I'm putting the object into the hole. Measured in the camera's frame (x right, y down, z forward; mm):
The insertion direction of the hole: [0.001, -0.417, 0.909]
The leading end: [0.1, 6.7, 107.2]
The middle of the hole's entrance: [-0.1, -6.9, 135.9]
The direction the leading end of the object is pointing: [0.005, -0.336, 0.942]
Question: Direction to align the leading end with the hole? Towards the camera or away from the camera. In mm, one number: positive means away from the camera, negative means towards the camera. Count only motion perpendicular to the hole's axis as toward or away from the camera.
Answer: -0.4
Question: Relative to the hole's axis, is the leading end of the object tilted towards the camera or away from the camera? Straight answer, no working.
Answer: Away
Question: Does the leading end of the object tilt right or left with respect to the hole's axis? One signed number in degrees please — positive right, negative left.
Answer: 0
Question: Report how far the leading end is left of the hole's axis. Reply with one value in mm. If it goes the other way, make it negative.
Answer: -0.2
